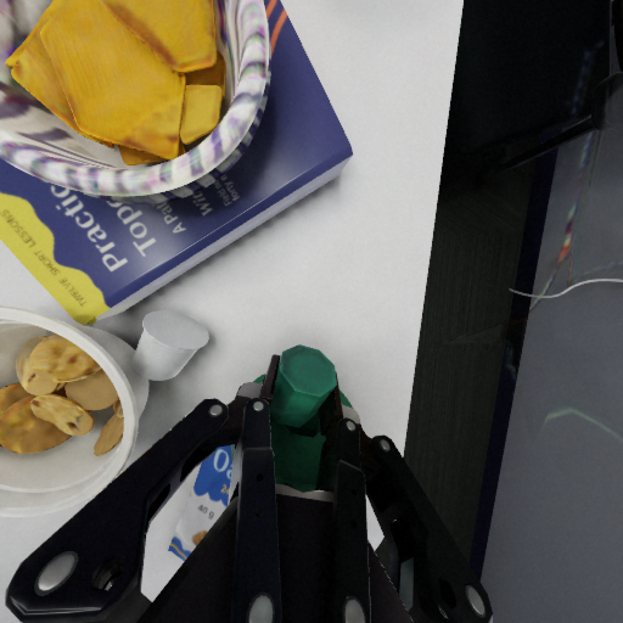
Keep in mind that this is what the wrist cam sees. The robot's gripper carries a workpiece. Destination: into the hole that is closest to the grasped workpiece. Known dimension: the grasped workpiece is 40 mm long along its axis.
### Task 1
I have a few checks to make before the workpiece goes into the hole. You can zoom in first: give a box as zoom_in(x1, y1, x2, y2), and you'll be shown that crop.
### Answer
zoom_in(200, 320, 360, 480)
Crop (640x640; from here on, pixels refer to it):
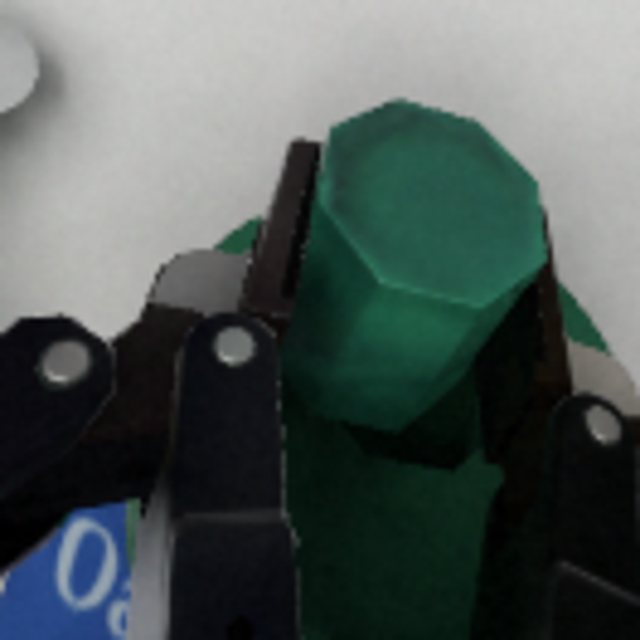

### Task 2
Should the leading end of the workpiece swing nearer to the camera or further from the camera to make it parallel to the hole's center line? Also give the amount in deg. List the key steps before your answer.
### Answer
If it were straight, the workpiece would be seen about 42° from end-on
It's seen about 34° from end-on
Its tail end leans 42 - 34 = 8° nearer to the camera, so its leading end points further from the camera
Answer: 8° nearer

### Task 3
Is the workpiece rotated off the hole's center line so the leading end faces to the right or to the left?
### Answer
left

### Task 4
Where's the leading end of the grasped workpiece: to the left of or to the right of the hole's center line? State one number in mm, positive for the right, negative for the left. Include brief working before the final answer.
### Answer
Leading end at [365, 321], hole at [411, 366]
Gap along the axis ≈ 10.4 mm
Pushed straight in, it lands at [351, 359]
Its miss has a component of 58.1 px to the left
Scale that way ≈ 5.19 px/mm
Offset = 58.1 / 5.19 = 11.2 mm
Answer: -11.2

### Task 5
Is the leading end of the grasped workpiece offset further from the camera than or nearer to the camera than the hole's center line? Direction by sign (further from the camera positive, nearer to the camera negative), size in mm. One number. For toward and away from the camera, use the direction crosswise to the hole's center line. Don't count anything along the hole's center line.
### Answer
-4.1
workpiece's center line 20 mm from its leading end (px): [397, 258]
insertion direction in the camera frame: [-0.29, 0.87, 0.40]
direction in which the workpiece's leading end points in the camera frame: [-0.34, 0.78, 0.53]
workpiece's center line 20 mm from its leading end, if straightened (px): [393, 243]
